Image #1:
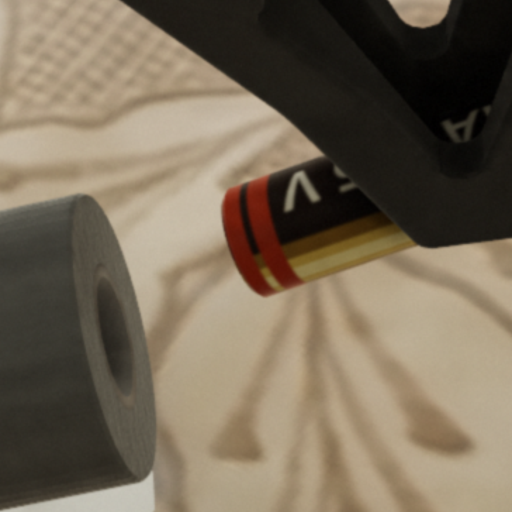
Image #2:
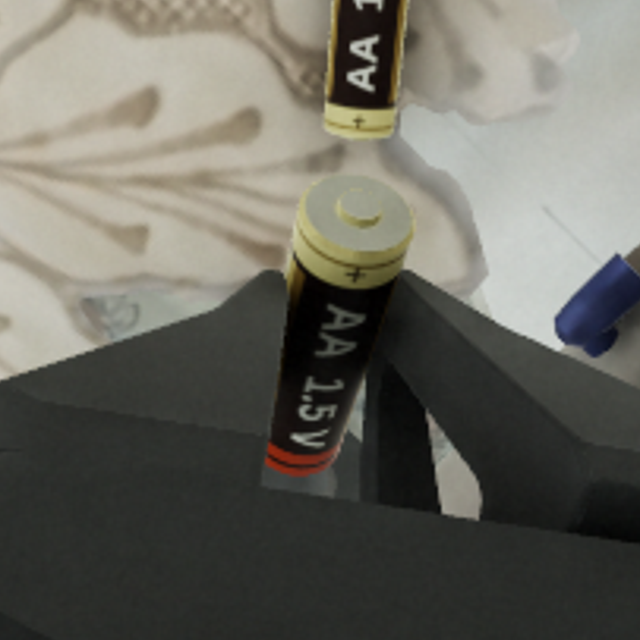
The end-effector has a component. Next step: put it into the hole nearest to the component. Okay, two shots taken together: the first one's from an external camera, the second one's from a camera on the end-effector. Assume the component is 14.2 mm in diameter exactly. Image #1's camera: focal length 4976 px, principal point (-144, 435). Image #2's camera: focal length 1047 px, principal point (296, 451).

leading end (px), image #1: (242, 244)
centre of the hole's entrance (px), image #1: (115, 336)
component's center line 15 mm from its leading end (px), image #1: (354, 205)
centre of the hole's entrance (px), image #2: (284, 476)
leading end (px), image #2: (294, 441)
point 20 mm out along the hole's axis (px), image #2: (304, 395)
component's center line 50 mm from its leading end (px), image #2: (361, 204)
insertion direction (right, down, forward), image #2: [-0.17, 0.68, 0.71]
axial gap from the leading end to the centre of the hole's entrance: 19 mm
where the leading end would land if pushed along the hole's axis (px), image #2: (274, 518)
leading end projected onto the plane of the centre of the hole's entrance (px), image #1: (91, 277)
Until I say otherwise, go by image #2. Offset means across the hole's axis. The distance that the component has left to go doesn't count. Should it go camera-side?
No.
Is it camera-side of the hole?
Yes.
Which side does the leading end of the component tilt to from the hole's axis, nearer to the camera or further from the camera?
further
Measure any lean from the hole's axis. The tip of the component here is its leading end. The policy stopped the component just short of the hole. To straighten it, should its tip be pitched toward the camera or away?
Its tip should be pitched toward the camera.
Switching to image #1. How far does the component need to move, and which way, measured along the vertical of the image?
8 mm toward the bottom
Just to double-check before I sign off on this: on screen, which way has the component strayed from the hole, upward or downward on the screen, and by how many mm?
Upward, 8 mm
